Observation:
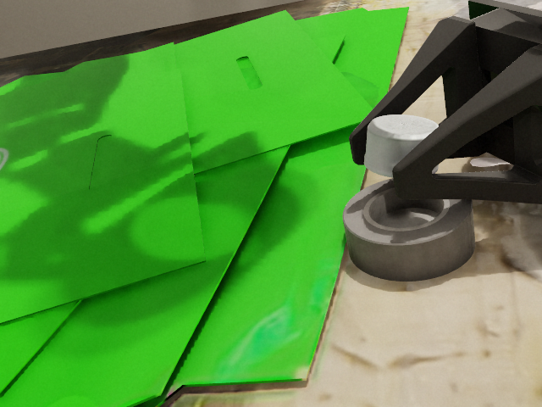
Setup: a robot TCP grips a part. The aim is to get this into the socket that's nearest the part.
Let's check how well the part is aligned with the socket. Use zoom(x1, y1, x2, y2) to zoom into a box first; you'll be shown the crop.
zoom(300, 100, 480, 280)
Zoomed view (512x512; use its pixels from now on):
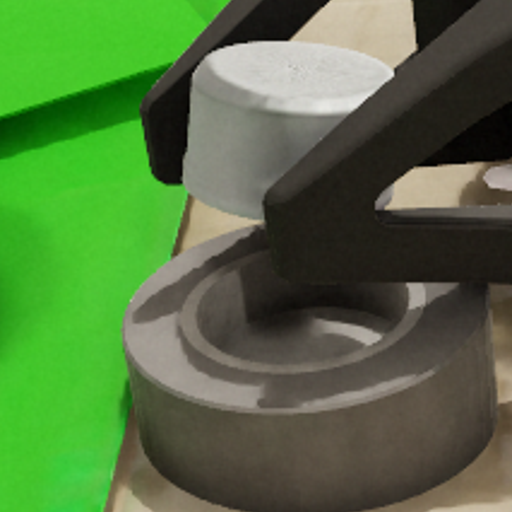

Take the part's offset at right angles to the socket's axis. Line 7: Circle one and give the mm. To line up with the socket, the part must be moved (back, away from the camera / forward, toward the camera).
Forward, toward the camera, 4.8 mm

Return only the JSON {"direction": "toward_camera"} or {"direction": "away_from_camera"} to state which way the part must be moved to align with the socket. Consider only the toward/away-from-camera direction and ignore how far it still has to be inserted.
{"direction": "toward_camera"}
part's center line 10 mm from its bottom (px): (292, 122)
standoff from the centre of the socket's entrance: 0.0185 m
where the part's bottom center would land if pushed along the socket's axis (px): (300, 288)
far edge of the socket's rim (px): (294, 251)

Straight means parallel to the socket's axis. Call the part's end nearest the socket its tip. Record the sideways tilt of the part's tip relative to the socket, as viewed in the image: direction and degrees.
Left, 12°

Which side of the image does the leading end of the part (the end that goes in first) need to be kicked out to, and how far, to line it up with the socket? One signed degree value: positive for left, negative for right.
-12°
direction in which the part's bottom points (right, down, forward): [-0.01, 0.91, 0.42]

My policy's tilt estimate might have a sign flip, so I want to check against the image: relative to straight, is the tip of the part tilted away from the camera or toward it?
The tip is tilted toward the camera.
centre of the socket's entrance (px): (301, 304)
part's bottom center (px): (286, 184)
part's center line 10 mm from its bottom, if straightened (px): (279, 125)
